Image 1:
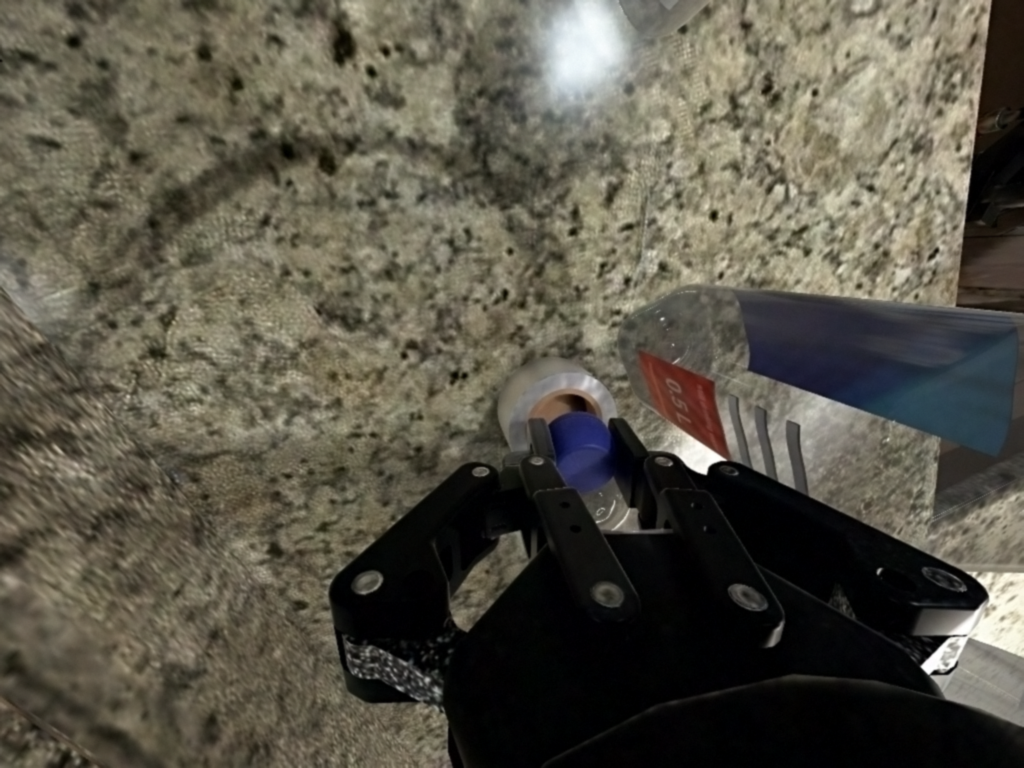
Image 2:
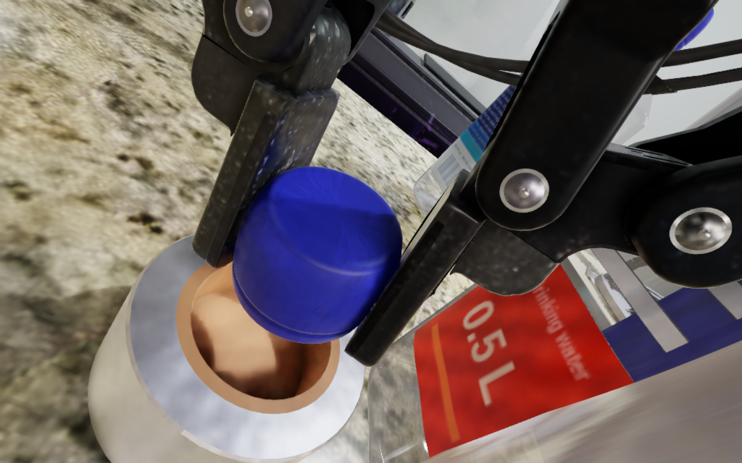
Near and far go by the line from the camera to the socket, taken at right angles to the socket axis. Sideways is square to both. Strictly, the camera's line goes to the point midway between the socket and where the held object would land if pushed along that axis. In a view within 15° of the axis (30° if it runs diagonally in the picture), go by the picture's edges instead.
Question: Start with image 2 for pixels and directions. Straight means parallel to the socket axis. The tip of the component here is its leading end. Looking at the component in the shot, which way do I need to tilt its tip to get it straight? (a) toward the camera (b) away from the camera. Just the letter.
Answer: a
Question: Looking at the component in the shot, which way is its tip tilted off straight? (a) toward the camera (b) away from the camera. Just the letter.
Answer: b
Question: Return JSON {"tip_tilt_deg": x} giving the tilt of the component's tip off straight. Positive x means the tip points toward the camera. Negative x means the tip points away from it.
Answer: {"tip_tilt_deg": -11}
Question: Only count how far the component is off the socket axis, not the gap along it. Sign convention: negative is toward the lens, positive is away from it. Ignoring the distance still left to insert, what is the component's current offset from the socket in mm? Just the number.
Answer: 2
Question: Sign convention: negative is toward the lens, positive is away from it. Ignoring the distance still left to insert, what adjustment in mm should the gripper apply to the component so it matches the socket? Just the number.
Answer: -2
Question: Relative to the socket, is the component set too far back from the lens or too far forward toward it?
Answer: Too far back from the lens, 2 mm.
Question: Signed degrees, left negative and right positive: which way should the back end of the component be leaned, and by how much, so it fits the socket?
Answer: +10°
